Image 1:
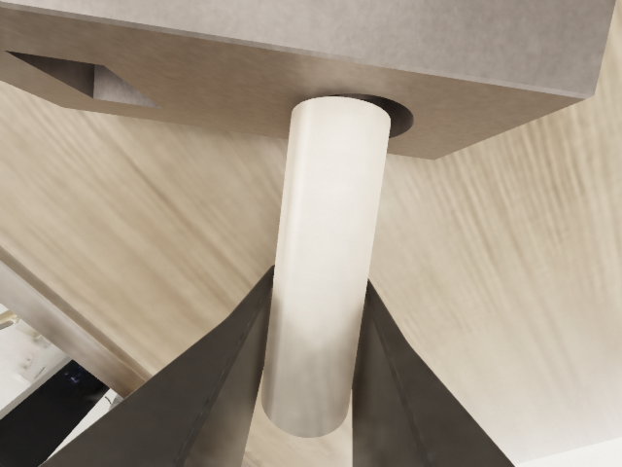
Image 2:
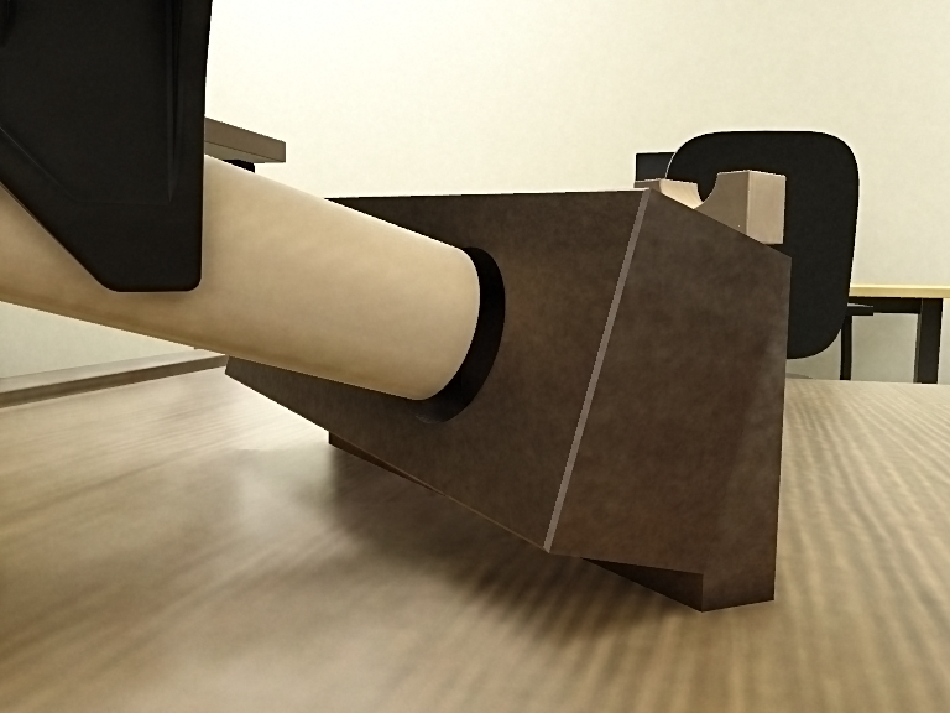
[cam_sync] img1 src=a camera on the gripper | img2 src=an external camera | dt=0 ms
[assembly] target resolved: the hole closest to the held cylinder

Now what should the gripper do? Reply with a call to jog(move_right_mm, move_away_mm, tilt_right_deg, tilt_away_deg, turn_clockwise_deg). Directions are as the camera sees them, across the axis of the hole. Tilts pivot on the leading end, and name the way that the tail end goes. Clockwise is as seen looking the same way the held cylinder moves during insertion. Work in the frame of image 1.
jog(4.7, 1.9, 0, 0, 0)
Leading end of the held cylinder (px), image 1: (340, 121)
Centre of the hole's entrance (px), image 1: (355, 122)
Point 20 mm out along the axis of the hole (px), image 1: (346, 188)
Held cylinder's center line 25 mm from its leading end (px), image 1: (329, 205)
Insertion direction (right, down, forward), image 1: [0.13, -0.99, -0.09]
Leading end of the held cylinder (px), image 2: (432, 323)
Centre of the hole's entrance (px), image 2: (448, 334)
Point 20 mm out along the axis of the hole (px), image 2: (351, 305)
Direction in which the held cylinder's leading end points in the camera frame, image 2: [0.79, 0.23, 0.56]
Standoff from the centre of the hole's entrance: 0.0009 m
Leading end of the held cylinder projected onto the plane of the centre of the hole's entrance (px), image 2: (436, 324)
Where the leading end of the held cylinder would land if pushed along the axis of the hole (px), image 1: (340, 118)
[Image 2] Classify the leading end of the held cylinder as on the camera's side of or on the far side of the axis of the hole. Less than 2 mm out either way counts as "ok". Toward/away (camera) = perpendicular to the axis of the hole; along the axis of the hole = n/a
Far side
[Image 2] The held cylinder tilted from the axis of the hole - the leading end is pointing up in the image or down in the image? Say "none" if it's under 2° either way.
none
